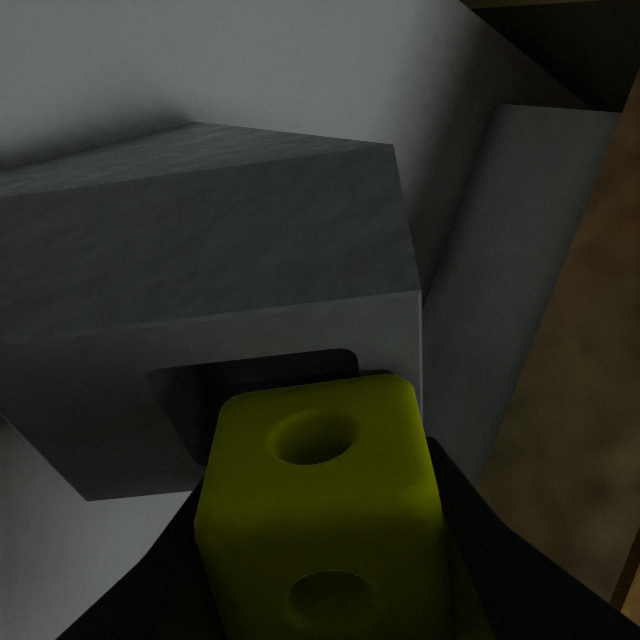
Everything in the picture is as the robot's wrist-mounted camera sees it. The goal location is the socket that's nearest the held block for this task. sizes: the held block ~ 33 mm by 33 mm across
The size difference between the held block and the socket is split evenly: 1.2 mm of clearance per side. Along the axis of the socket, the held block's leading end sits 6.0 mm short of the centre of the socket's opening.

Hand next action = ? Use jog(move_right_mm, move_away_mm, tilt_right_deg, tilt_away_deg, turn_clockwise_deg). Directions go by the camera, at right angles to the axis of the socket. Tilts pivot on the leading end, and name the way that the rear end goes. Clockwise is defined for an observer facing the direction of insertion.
jog(-10.9, -4.1, 3, 24, 1)
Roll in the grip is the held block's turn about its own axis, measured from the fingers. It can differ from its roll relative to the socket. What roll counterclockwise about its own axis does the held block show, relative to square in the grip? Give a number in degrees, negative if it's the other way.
+2
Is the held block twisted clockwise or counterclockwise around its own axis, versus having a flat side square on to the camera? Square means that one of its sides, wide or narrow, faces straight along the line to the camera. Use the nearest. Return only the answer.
counterclockwise
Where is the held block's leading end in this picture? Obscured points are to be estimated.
[328, 453]
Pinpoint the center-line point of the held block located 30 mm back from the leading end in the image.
[330, 587]
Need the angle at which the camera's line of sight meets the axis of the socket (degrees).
59°
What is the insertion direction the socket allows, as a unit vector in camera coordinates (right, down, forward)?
[-0.05, -0.77, 0.63]
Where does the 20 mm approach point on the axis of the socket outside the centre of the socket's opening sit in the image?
[266, 521]
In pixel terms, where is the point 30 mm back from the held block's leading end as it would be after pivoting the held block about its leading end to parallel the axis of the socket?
[338, 630]
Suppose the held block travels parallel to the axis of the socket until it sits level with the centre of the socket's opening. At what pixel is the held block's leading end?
[326, 424]
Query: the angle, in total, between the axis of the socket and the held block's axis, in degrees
24°
